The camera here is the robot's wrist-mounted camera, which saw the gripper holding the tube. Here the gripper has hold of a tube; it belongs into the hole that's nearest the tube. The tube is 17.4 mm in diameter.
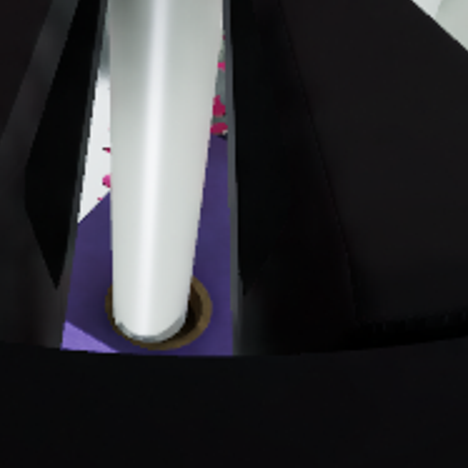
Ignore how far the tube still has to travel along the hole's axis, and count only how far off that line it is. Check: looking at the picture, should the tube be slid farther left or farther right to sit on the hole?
Farther right
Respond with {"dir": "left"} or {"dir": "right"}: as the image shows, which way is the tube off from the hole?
{"dir": "left"}
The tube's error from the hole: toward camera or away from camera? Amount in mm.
Toward camera, 3.3 mm.
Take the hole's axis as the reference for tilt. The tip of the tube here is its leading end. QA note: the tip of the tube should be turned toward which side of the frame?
Left
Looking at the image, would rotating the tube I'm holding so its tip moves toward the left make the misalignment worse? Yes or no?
No
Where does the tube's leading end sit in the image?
(149, 312)
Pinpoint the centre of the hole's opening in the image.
(158, 305)
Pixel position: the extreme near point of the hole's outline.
(148, 341)
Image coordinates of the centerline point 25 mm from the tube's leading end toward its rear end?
(152, 270)
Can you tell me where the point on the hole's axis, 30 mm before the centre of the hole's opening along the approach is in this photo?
(173, 254)
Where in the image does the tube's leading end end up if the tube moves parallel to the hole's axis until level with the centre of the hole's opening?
(149, 314)
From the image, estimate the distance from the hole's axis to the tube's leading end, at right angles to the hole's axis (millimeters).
3.6
